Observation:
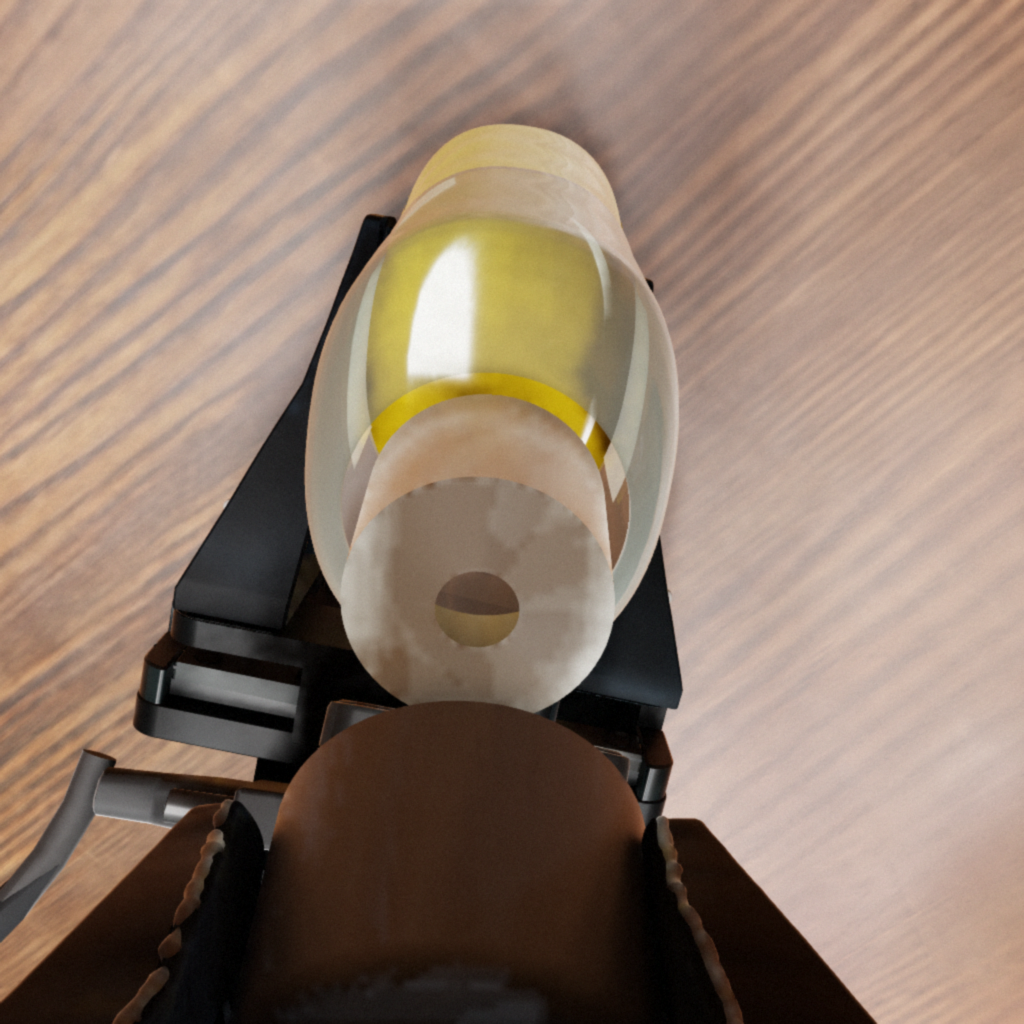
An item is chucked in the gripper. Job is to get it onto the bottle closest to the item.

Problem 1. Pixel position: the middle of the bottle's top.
(477, 609)
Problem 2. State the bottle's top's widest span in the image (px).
276
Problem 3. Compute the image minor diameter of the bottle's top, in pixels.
244
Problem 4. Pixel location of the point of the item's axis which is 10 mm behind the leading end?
(455, 941)
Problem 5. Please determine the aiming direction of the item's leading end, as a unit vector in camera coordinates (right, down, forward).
[0.01, -0.46, 0.89]
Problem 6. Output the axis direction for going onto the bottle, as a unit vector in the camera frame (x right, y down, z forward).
[0.01, -0.38, 0.93]
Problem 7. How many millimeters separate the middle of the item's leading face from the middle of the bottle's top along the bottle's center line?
16.6 mm
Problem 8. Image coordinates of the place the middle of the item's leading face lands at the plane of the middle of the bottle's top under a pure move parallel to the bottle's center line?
(469, 745)
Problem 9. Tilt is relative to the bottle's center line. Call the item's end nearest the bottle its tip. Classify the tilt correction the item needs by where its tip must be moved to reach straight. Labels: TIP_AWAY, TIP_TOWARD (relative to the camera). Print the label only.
TIP_AWAY
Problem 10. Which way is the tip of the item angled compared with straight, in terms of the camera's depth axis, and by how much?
Toward the camera, 5°
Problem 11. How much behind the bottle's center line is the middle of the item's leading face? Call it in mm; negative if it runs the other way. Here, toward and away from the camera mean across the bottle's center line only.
15.1
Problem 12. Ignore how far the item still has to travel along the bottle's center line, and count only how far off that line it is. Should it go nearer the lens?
Yes
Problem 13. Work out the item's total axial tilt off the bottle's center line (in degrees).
5
